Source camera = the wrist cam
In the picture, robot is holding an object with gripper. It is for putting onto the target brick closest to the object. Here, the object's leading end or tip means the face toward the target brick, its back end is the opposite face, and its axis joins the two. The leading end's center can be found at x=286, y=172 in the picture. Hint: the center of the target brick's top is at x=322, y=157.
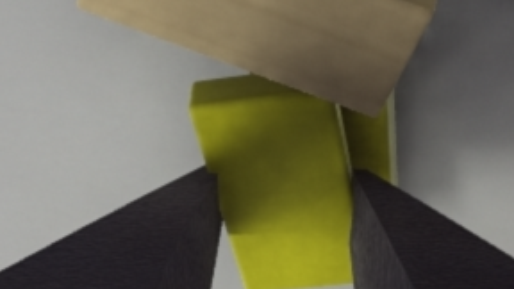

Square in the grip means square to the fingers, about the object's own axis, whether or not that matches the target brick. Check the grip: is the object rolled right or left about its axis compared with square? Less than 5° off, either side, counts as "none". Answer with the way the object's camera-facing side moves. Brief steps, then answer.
Across its leading end, its midline runs from x=221, y=180 to x=351, y=164
Square in the fingers, that would run from x=219, y=170 to x=352, y=175
So it's rolled about 12° left
Answer: Left
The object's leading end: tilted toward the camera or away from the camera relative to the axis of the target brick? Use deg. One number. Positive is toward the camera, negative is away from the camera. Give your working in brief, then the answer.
Leading end at x=286, y=172
10 mm back along its center line: x=284, y=217
If it were straight, that would be at x=271, y=221
The difference has a component of 6.6 px toward the camera
At about 3.72 px/mm, that's 6.6 / 3.72 = 1.8 mm
Its back end leans asin(1.8 / 10) = 10° that way, so its leading end points away from the camera
Answer: -10
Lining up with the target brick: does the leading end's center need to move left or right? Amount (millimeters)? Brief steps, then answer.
Leading end at x=286, y=172, target brick at x=322, y=157
Gap along the axis ≈ 4.6 mm
Pushed straight on, it lands at x=292, y=151
Its miss has a component of 30.5 px left
Scale that way ≈ 6.14 px/mm
Offset = 30.5 / 6.14 = 5.0 mm
Answer: Right, 5.0 mm
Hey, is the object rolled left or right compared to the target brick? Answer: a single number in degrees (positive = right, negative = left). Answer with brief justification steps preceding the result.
Across its leading end, its midline runs from x=221, y=180 to x=351, y=164
Matched to the target brick, that would run from x=220, y=175 to x=352, y=170
So it's rolled about 7° left
Answer: -7
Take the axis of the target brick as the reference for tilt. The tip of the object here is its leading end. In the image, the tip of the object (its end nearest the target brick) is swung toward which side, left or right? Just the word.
left
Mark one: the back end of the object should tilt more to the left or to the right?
left
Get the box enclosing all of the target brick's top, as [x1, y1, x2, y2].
[244, 58, 389, 242]
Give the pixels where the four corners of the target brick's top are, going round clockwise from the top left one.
x=244, y=58, x=387, y=74, x=389, y=242, x=269, y=225
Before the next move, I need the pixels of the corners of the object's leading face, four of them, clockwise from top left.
x=190, y=78, x=331, y=60, x=369, y=254, x=247, y=267
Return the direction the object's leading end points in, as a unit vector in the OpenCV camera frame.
[-0.01, -0.71, 0.71]
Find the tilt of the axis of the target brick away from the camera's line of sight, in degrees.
51°
